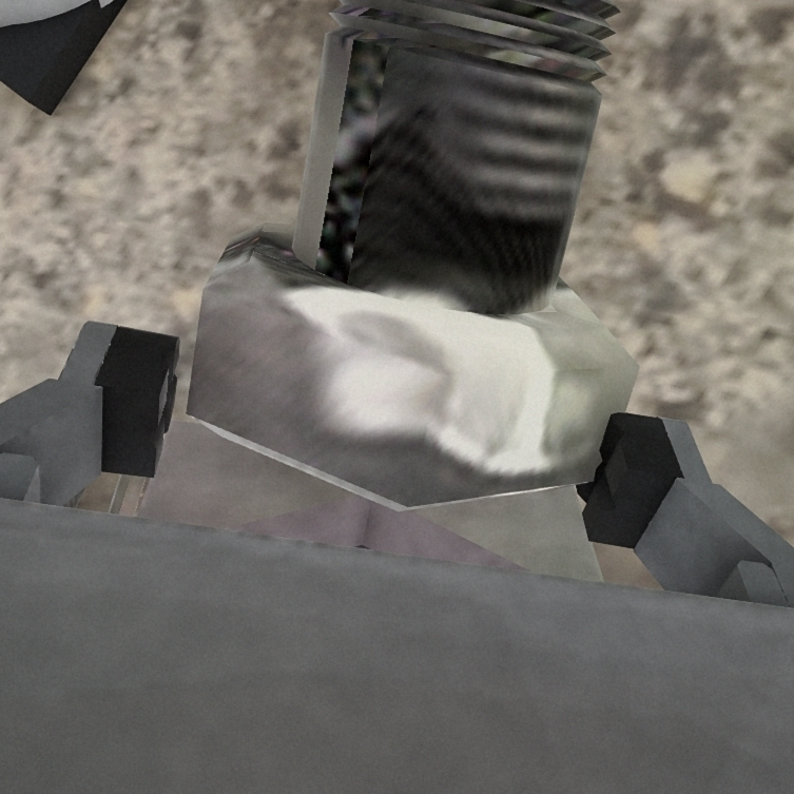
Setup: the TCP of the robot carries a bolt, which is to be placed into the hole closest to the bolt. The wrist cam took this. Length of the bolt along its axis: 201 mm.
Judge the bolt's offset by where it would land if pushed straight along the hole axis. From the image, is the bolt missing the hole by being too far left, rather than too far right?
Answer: Yes
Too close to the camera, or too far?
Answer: Too far.
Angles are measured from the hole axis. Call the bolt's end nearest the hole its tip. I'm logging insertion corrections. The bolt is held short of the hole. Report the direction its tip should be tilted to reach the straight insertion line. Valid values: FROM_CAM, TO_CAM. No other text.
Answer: FROM_CAM
